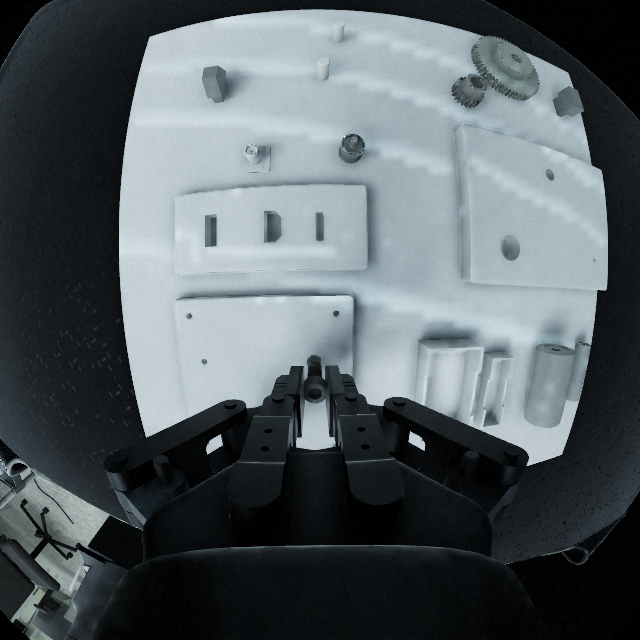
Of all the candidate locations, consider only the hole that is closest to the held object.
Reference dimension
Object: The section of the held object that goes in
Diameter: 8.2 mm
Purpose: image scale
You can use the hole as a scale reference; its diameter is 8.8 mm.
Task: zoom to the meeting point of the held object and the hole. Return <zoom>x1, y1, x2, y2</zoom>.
<zoom>270, 330, 370, 430</zoom>
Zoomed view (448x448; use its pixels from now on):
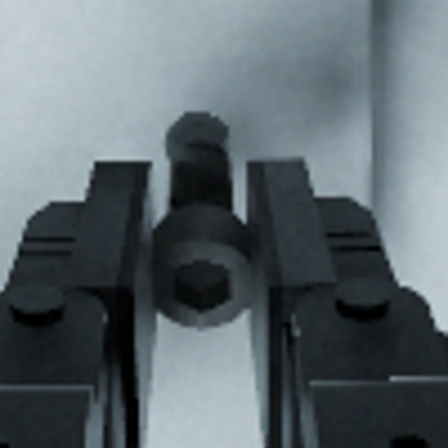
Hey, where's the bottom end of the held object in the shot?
(200, 166)
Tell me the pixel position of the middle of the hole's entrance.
(198, 144)
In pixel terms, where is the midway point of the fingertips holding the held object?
(201, 259)
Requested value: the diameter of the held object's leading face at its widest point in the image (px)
63 px
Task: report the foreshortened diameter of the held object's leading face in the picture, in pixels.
54 px
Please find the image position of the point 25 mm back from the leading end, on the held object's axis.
(201, 270)
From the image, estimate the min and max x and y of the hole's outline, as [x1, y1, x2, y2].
[165, 112, 231, 175]
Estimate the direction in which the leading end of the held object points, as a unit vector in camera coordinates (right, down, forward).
[-0.02, -0.34, 0.94]
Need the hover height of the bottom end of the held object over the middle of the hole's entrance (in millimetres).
3.3 mm
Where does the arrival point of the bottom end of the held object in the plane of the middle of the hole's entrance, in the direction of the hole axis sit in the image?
(200, 157)
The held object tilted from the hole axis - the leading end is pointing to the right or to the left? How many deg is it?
0°
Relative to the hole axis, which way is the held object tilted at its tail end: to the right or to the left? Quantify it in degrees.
0°
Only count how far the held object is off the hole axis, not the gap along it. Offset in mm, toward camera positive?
-2.0 mm
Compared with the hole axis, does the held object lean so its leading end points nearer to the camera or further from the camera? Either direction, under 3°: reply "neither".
nearer
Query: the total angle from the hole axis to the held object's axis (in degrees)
10°
